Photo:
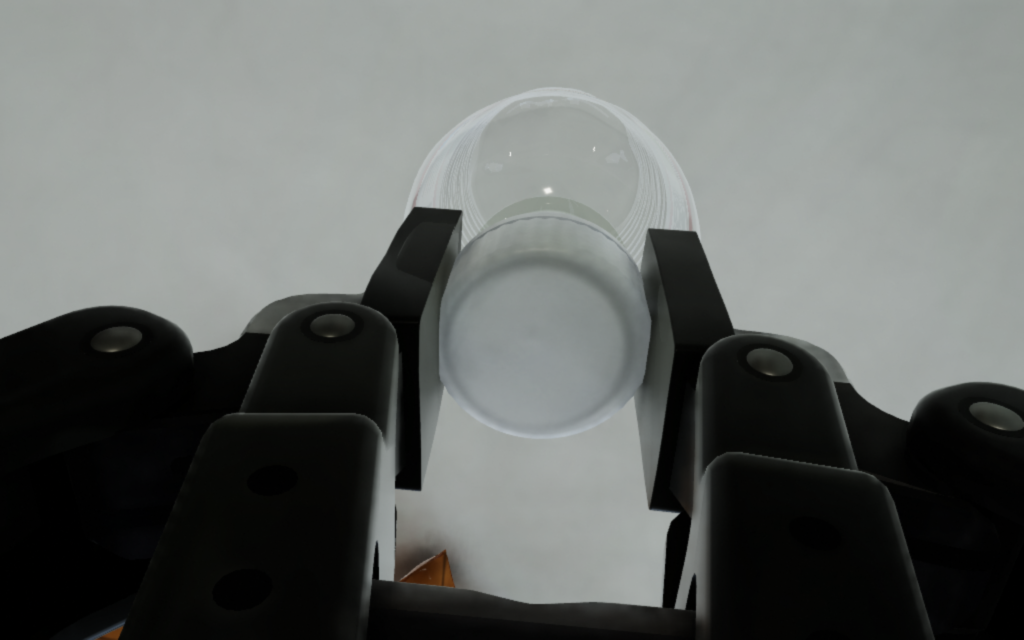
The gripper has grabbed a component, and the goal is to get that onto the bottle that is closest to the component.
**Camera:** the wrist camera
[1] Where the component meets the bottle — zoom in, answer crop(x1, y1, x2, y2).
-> crop(410, 120, 790, 500)
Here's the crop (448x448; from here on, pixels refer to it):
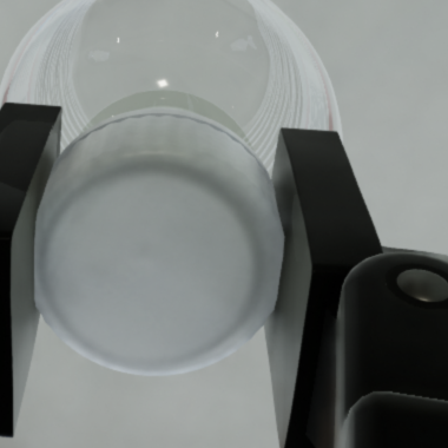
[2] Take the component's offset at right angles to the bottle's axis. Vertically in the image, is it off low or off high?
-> High
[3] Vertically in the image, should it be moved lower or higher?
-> Lower
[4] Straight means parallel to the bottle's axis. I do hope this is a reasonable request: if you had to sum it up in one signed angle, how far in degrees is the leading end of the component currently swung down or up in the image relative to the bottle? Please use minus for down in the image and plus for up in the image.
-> +5°
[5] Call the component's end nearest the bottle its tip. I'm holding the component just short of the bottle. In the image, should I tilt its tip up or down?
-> Down
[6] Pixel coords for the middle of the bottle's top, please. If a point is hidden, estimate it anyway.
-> (161, 189)
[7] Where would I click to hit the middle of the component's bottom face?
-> (157, 221)
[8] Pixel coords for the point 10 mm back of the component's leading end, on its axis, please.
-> (156, 252)
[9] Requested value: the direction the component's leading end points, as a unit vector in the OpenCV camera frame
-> [0.05, -0.36, 0.93]
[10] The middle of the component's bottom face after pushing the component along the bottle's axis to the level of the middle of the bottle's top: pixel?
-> (161, 169)
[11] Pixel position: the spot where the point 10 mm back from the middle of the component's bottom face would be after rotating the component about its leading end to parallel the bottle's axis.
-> (155, 244)
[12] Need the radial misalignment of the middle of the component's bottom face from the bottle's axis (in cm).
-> 0.31 cm
